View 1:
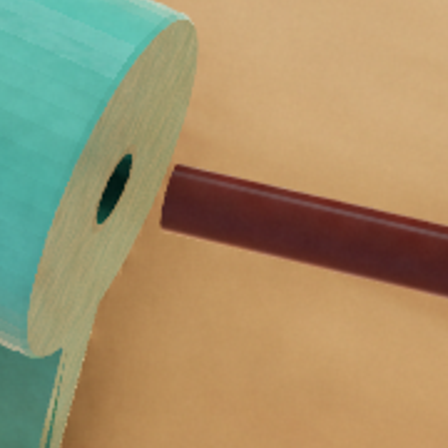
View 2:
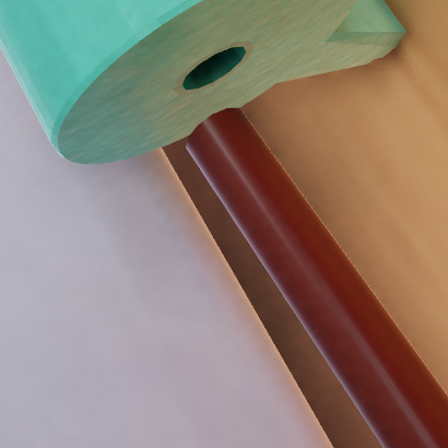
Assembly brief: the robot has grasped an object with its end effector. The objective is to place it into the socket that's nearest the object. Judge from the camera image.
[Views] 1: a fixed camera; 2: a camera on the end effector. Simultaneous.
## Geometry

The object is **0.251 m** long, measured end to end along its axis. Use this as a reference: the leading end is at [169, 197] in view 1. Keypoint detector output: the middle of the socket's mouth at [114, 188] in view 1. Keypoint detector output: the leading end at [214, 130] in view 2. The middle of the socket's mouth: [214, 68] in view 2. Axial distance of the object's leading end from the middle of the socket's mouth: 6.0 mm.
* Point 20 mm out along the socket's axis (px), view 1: [304, 274]
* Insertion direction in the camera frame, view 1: [-0.90, -0.40, 0.17]
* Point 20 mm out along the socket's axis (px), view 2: [321, 242]
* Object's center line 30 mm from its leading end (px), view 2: [405, 406]
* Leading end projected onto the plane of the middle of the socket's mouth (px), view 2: [184, 79]
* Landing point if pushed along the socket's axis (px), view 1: [113, 171]
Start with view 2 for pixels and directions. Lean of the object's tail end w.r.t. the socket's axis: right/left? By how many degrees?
Right, 3°
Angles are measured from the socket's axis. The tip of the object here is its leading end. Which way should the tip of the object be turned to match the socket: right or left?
Right
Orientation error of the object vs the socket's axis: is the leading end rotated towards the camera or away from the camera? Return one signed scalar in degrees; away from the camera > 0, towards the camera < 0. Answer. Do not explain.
11
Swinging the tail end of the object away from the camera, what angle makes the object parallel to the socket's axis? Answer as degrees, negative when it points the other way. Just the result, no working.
11
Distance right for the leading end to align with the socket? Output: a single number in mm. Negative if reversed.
3
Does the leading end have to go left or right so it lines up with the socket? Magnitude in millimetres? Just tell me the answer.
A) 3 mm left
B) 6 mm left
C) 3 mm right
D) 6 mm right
C
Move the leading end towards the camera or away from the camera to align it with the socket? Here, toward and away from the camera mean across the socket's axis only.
Away
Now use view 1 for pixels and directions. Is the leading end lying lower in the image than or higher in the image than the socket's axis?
Higher
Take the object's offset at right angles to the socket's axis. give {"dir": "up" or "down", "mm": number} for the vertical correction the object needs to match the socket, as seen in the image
{"dir": "down", "mm": 1}
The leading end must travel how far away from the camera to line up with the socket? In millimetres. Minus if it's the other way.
3
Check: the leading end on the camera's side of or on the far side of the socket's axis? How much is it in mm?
Camera's side, 3 mm
